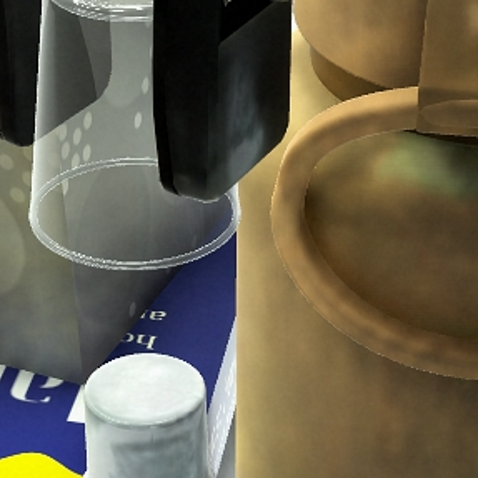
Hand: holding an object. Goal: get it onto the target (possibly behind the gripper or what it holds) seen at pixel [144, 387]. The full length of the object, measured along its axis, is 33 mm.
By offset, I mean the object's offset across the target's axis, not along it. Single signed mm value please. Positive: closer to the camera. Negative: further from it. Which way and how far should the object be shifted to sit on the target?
-2.4

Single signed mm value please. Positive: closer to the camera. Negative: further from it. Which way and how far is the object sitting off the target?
2.4

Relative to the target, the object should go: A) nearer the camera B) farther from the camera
B
